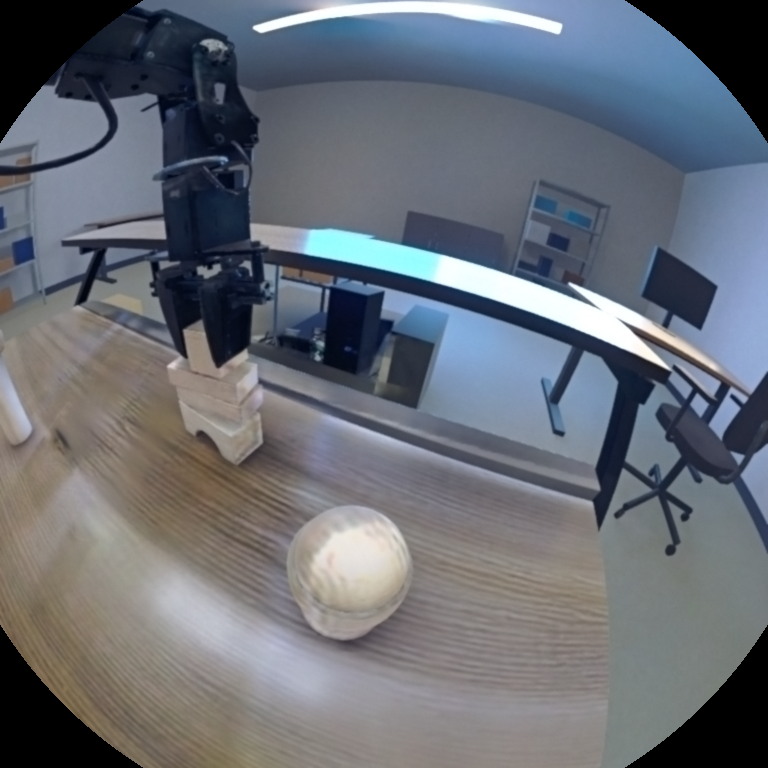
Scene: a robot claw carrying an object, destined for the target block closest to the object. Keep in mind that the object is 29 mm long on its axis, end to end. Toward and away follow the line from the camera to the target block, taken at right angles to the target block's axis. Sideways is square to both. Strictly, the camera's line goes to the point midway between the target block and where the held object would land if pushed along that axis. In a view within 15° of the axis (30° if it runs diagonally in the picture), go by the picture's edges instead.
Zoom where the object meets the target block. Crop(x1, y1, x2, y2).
crop(110, 250, 330, 470)
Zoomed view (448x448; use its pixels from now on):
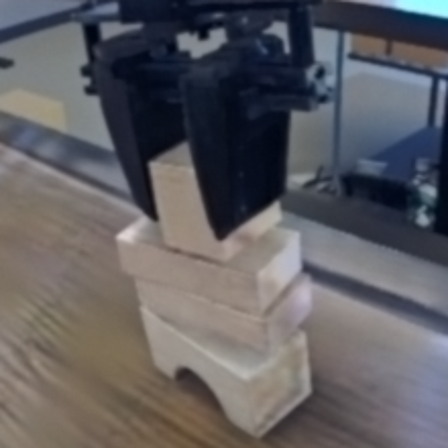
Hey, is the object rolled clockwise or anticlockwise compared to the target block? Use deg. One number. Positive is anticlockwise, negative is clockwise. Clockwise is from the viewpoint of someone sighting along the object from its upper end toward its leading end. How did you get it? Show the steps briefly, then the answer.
Across its leading end, its midline runs from (194, 254) to (250, 213)
Matched to the target block, that would run from (198, 254) to (246, 212)
So it's rolled about 8° clockwise
Answer: -8
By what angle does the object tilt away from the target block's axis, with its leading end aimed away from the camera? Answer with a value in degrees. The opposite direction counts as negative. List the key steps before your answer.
If it were straight, the object would be seen about 60° from end-on
It's seen about 64° from end-on
Its upper end leans 64 - 60 = 4° further from the camera, so its leading end points nearer to the camera
Answer: -4
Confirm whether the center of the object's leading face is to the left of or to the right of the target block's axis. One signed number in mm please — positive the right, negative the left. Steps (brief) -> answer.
Leading end at (223, 232), target block at (204, 234)
Gap along the axis ≈ 4.1 mm
Pushed straight on, it lands at (224, 243)
Its miss has a component of 18.6 px to the right
Scale that way ≈ 2.93 px/mm
Offset = 18.6 / 2.93 = 6.3 mm
Answer: 6.3
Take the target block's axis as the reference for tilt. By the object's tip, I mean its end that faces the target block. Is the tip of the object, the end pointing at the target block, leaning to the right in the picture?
Yes
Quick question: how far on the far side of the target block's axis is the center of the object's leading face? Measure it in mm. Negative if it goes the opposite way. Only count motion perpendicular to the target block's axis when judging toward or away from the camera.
-8.3
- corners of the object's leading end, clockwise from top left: (165, 246), (221, 207), (282, 220), (226, 262)
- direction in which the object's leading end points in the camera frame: [-0.05, 0.84, 0.53]
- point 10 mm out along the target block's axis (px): (201, 207)
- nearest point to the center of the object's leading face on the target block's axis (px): (203, 223)
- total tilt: 7 degrees
